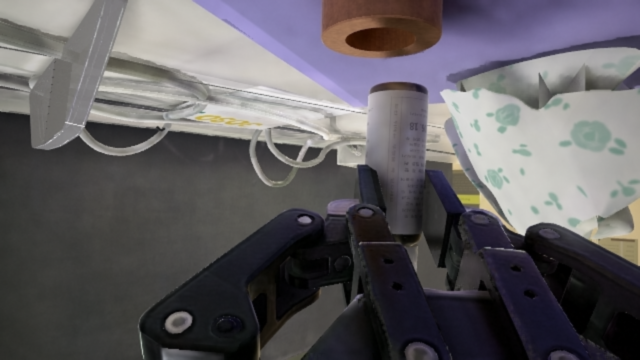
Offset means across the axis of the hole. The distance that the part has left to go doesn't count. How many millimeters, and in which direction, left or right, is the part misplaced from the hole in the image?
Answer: 7.4 mm, right
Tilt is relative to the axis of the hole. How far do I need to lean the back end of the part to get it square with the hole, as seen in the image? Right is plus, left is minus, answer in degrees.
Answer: 2°
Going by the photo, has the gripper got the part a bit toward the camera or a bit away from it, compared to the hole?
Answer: A bit away from the camera, 19.4 mm.
